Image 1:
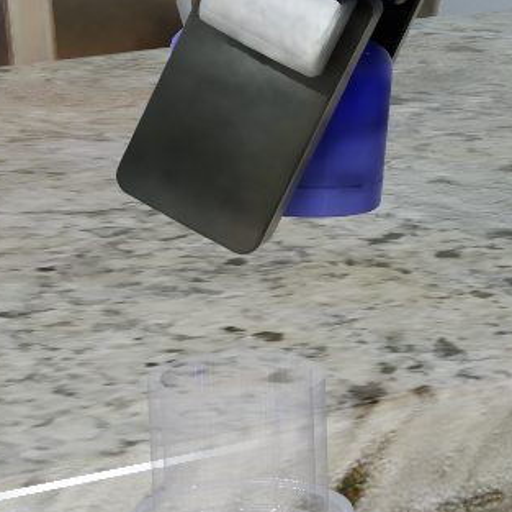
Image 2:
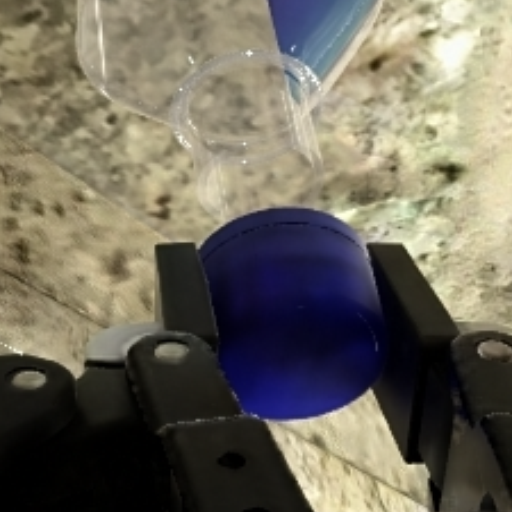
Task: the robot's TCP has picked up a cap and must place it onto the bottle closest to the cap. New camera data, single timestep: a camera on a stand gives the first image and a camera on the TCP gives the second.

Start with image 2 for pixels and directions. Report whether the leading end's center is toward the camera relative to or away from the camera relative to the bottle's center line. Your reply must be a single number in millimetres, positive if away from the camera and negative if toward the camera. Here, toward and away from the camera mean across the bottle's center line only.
-5.5
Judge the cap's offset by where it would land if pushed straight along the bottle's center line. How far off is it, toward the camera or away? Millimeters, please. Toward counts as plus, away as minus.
+5.5 mm
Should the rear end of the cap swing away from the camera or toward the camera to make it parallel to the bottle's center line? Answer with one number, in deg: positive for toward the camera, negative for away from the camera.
-7
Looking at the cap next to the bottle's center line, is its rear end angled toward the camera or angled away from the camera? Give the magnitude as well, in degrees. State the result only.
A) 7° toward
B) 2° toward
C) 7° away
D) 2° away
A
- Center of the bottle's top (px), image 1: (236, 375)
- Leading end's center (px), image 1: (268, 193)
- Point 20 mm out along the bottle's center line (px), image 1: (230, 237)
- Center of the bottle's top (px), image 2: (260, 184)
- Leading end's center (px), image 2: (278, 272)
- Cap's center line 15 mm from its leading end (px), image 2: (289, 337)
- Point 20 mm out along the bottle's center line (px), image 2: (275, 263)
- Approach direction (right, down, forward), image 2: [-0.07, -0.77, 0.63]
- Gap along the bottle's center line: 26.2 mm
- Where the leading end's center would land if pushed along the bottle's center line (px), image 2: (257, 165)
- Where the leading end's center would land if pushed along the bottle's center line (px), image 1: (275, 374)
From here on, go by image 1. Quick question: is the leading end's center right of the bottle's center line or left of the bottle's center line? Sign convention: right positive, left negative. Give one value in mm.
5.5
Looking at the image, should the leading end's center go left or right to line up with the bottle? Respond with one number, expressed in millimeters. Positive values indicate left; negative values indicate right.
5.5
